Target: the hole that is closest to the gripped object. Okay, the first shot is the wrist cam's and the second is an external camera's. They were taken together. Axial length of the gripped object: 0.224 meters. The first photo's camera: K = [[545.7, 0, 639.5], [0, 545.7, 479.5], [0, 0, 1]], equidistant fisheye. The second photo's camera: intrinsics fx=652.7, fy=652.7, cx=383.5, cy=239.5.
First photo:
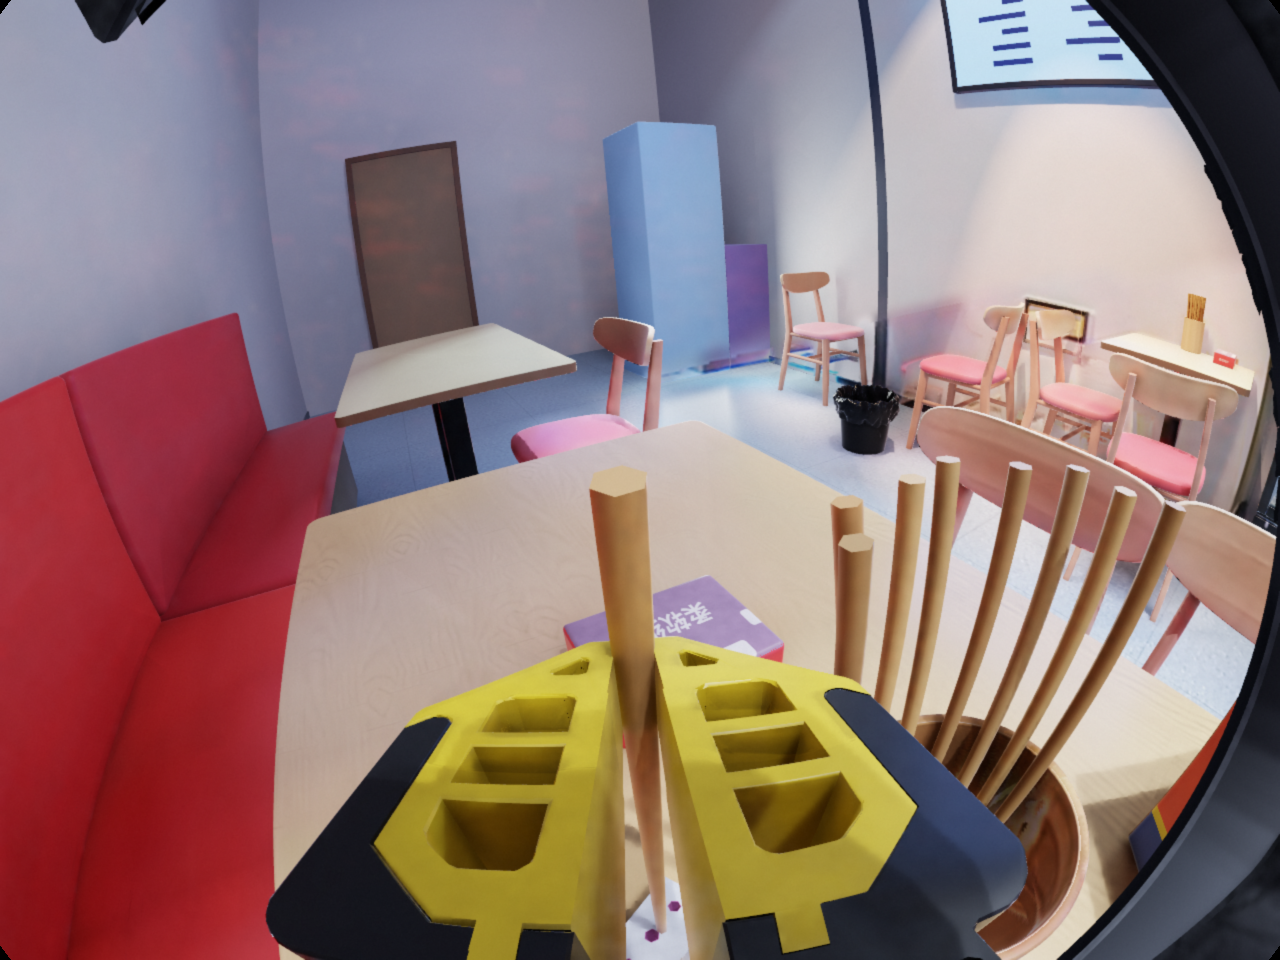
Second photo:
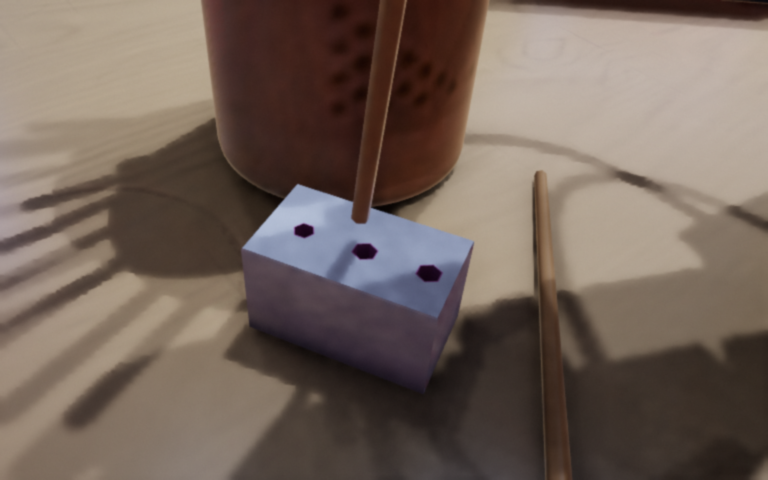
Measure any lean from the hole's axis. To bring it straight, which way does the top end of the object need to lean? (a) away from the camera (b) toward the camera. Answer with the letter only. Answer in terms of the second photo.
b
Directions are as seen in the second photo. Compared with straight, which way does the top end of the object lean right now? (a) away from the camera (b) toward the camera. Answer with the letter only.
a
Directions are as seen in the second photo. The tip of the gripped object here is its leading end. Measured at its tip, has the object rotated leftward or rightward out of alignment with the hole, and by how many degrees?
Leftward, 4°
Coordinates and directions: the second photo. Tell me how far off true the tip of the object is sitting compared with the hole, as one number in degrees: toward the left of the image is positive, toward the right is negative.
4°
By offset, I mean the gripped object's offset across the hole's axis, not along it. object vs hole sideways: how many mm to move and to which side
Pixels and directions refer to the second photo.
1.9 mm, right
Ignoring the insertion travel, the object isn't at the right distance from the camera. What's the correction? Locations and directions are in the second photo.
Bring it closer to the camera.
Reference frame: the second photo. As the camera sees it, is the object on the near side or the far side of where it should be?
the far side
